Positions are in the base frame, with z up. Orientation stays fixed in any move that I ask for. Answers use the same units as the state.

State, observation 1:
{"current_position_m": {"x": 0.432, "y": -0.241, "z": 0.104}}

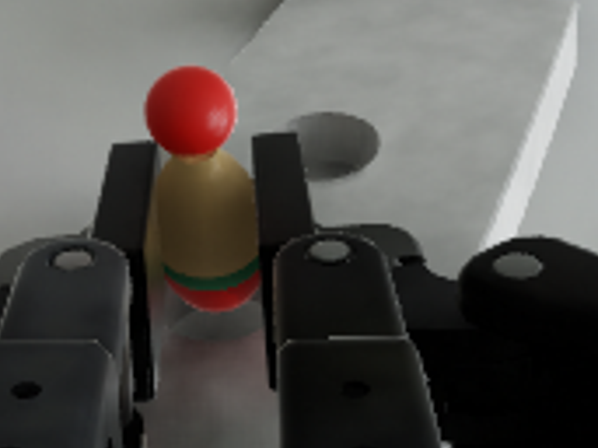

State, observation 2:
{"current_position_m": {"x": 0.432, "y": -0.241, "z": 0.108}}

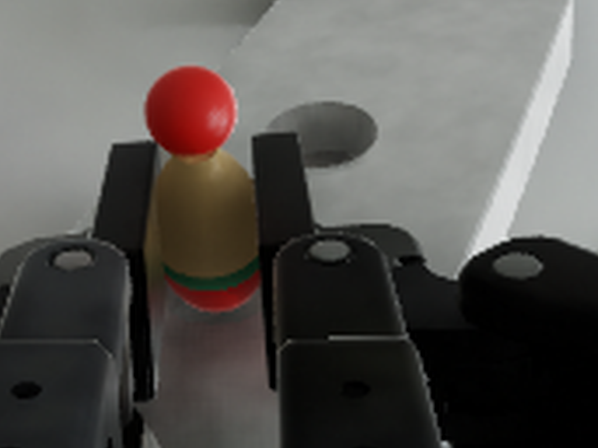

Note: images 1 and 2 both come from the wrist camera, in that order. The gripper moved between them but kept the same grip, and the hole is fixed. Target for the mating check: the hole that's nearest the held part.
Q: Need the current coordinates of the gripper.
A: {"x": 0.432, "y": -0.241, "z": 0.108}

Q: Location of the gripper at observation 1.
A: {"x": 0.432, "y": -0.241, "z": 0.104}
